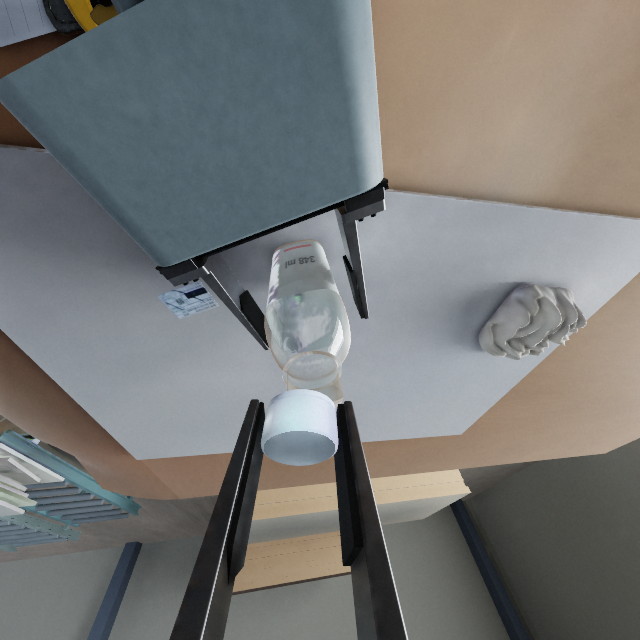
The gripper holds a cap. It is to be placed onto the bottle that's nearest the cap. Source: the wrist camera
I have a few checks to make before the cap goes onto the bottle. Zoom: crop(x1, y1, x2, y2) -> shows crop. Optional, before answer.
crop(220, 370, 360, 510)
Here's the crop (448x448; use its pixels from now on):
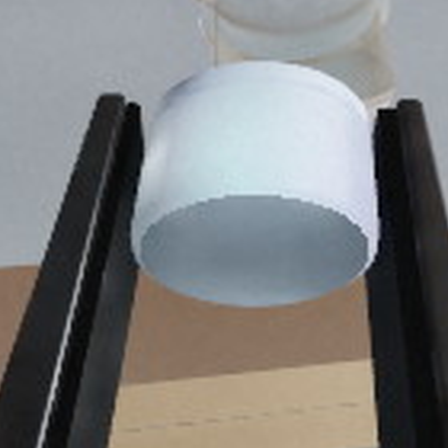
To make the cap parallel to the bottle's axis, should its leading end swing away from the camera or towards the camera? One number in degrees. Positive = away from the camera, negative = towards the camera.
-4
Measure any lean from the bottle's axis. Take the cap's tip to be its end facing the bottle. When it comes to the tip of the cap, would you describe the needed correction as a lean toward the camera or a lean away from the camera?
Toward
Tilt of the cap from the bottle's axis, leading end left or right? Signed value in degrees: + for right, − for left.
+5
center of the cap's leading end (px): (261, 130)
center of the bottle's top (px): (306, 98)
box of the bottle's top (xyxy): [214, 43, 395, 144]
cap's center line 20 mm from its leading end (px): (255, 252)
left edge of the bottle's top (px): (214, 108)
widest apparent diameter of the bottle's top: 182 px
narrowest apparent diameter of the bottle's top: 99 px
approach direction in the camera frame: [-0.12, -0.62, 0.77]
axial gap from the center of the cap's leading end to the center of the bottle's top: 6 mm
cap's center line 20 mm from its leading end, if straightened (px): (268, 255)
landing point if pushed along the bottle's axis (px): (260, 100)
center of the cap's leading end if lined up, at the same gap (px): (309, 127)
